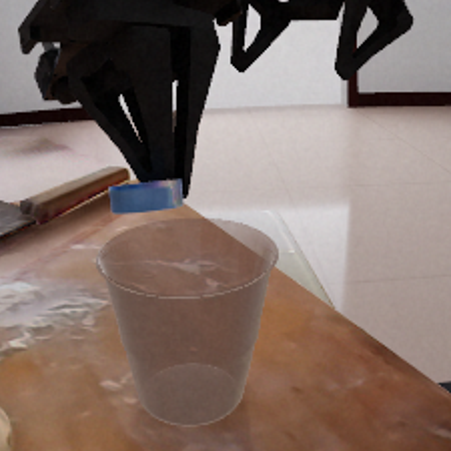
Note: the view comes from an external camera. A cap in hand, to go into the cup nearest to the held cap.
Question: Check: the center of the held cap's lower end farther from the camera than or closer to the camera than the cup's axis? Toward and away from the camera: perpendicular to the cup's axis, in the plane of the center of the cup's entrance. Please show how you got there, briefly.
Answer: Lower end at [147, 210], cup at [186, 251]
Gap along the axis ≈ 6.8 mm
Pushed straight in, it lands at [148, 223]
Its miss has a component of 29.6 px farther from the camera
Scale that way ≈ 0.9 px/mm
Offset = 29.6 / 0.9 = 32.9 mm
=> farther

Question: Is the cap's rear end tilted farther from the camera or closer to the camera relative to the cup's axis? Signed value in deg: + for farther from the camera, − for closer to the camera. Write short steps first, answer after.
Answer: If it were straight, the cap would be seen about 70° from end-on
It's seen about 87° from end-on
Its rear end leans 87 - 70 = 17° farther from the camera, so its lower end points closer to the camera
=> 17

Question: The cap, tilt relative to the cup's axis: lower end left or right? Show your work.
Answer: Lower end at [147, 210]
10 mm back along its center line: [145, 188]
If it were straight, that would be at [146, 189]
The difference has a component of 0.9 px left
At about 2.19 px/mm, that's 0.9 / 2.19 = 0.4 mm
Its rear end leans asin(0.4 / 10) = 2° that way, so its lower end points right
=> right

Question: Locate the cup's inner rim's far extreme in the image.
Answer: [182, 218]

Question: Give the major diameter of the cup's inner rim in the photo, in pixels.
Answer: 178 px

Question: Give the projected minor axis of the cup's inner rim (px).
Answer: 76 px

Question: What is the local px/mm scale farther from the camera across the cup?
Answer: 1.0

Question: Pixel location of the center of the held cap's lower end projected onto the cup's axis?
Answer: [186, 235]

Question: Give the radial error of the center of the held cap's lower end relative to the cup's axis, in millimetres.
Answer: 36.4 mm
